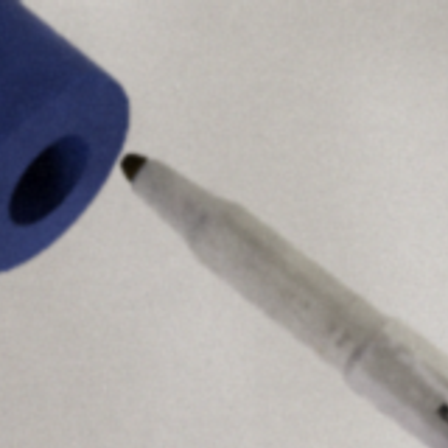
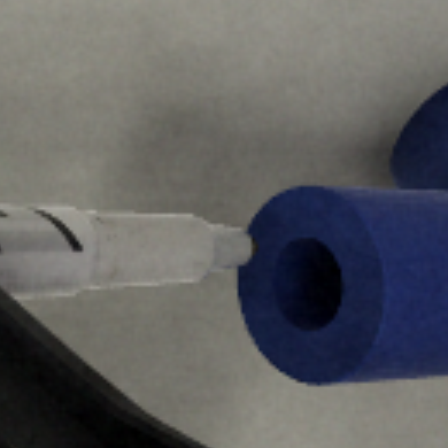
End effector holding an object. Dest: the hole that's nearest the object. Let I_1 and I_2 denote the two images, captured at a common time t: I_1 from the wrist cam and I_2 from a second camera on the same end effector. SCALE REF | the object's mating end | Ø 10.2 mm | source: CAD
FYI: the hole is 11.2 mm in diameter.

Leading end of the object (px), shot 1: [124, 159]
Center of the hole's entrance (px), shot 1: [50, 180]
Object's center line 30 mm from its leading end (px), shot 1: [358, 340]
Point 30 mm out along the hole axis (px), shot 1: [300, 371]
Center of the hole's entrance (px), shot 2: [307, 283]
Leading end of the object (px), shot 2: [253, 246]
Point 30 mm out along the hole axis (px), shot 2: [134, 285]
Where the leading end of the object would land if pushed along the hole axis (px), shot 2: [266, 246]
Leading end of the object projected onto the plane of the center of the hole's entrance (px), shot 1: [104, 143]

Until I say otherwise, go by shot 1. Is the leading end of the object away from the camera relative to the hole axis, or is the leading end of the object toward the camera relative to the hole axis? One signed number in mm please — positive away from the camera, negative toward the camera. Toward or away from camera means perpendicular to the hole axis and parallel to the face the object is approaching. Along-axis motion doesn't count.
4.6

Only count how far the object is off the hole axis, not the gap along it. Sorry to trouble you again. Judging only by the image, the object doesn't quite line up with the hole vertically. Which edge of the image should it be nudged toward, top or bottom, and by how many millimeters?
Bottom, 6.5 mm

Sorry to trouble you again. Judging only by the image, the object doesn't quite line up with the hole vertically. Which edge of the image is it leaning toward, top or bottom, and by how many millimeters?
Top, 6.5 mm

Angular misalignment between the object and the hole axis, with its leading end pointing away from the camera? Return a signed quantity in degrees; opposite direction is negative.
1

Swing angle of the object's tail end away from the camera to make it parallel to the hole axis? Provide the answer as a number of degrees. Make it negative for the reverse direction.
1

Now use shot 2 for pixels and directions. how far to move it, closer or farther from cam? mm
closer, 6.5 mm

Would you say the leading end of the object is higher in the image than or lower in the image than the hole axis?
Higher

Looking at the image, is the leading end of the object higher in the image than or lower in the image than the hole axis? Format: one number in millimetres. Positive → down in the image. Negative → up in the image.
-4.5
